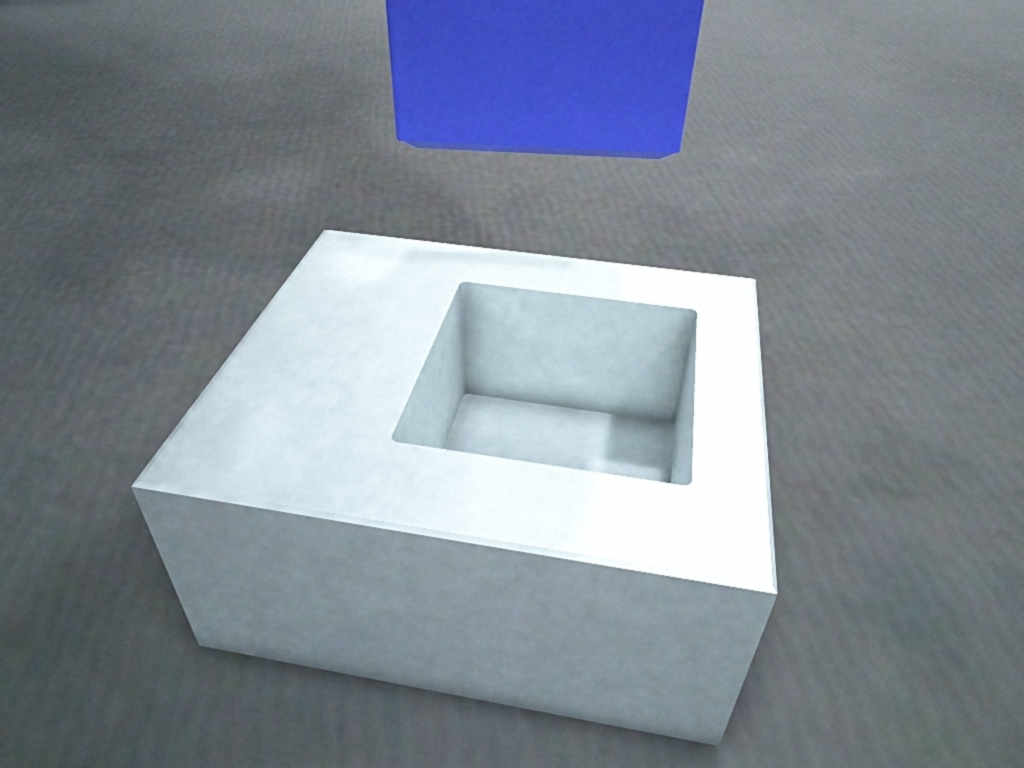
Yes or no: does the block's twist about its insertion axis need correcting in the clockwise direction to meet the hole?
Yes
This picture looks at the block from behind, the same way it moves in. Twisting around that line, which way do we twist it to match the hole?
Clockwise.
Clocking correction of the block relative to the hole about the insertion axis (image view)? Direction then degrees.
CW 7 deg
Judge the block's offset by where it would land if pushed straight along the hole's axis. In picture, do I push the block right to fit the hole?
Yes
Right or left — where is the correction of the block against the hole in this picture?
Right
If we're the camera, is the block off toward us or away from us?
away from us
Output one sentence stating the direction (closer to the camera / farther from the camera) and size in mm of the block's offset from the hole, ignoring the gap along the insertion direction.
The block is 33.2 mm farther from the camera.
